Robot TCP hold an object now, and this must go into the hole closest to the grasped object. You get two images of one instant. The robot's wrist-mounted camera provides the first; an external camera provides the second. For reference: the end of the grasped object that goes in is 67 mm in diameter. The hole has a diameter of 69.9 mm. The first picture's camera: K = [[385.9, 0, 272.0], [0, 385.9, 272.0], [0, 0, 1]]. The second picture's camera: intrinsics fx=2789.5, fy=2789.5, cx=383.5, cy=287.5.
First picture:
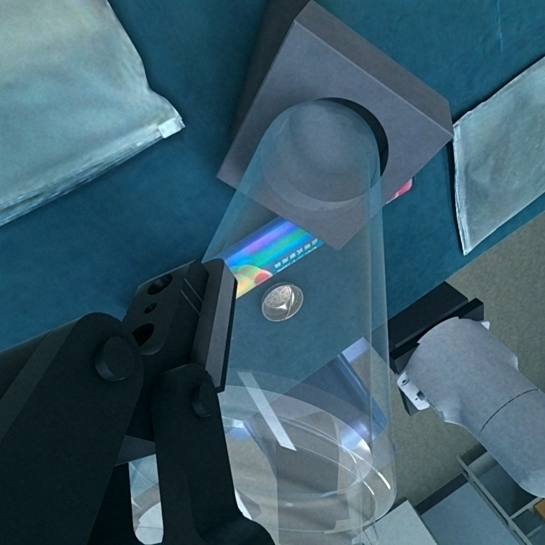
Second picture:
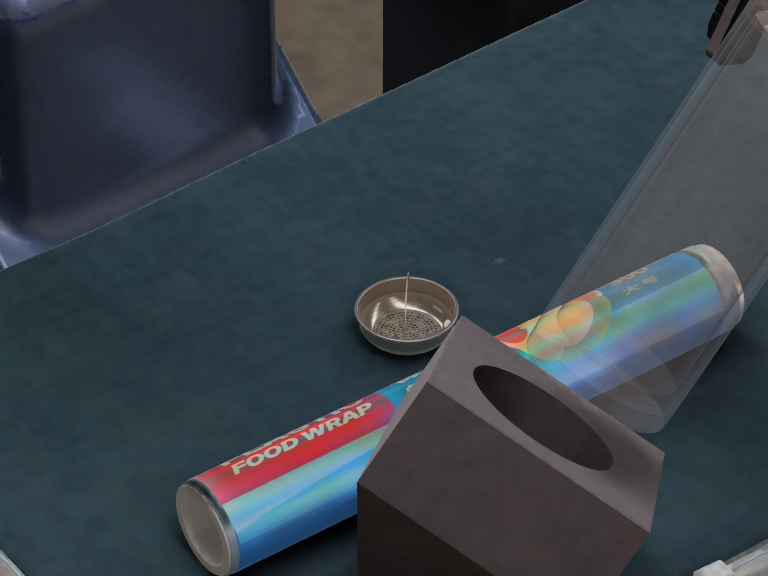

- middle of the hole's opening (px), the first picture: x=330, y=154
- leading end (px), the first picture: x=317, y=160
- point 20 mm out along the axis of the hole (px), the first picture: x=325, y=171
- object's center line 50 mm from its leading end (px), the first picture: x=307, y=208
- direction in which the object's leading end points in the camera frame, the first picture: [0.18, -0.66, 0.73]
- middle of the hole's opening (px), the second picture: x=543, y=417
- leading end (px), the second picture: x=594, y=383
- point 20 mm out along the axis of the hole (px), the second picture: x=570, y=379
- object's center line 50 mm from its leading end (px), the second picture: x=660, y=286
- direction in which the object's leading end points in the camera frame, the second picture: [-0.50, 0.79, 0.34]
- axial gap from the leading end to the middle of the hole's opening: 25.9 mm
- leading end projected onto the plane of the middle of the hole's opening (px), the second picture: x=559, y=432
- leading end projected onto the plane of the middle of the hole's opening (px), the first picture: x=324, y=139

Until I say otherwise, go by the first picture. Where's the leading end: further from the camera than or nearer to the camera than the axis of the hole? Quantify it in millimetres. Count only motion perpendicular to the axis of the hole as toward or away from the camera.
nearer, 8.4 mm

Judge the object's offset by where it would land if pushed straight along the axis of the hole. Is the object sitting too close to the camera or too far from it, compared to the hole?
Too close

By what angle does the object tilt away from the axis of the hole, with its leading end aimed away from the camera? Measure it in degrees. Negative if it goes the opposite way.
+4

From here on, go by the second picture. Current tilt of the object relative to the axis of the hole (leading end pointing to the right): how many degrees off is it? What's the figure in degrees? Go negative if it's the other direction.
+1
